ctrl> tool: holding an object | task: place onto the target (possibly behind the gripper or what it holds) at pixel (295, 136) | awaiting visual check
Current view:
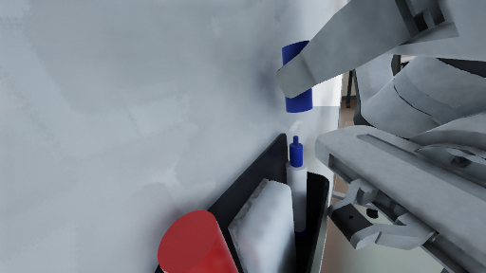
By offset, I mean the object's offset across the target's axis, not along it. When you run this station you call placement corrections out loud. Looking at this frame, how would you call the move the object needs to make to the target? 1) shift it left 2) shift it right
1

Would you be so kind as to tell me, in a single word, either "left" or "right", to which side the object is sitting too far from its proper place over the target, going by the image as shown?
right

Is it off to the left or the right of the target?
right

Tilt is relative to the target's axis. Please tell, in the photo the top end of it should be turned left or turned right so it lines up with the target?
right
